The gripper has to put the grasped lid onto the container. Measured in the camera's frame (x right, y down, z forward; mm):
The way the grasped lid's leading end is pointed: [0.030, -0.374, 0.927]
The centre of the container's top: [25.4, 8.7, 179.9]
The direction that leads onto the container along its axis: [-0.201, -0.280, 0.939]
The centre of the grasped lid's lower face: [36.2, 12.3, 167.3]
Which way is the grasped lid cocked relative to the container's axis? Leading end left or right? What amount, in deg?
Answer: right, 13.3 degrees
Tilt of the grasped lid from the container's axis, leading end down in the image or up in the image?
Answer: up
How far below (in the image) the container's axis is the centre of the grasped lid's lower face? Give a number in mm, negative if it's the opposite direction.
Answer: -0.2
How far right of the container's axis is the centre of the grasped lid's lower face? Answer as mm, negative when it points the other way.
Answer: 8.0
